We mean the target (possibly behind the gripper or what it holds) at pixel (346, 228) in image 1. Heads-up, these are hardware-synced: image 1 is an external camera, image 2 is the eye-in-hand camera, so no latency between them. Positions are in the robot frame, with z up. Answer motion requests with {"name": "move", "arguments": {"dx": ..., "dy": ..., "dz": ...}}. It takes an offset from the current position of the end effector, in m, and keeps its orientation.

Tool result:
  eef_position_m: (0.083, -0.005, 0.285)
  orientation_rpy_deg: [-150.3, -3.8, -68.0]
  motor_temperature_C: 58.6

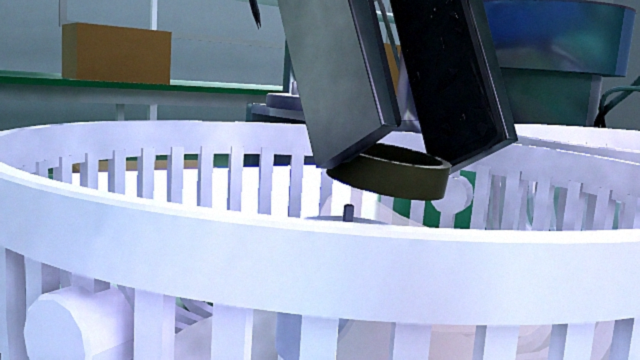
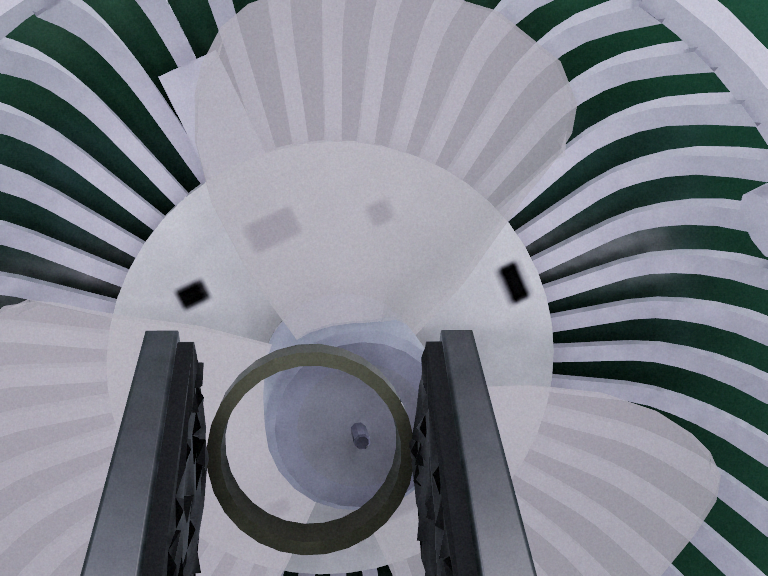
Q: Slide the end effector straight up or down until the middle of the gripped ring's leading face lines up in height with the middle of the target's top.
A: {"name": "move", "arguments": {"dx": 0.000, "dy": 0.000, "dz": -0.011}}

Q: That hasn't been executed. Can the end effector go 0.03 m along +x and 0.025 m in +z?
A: {"name": "move", "arguments": {"dx": 0.030, "dy": 0.000, "dz": 0.025}}
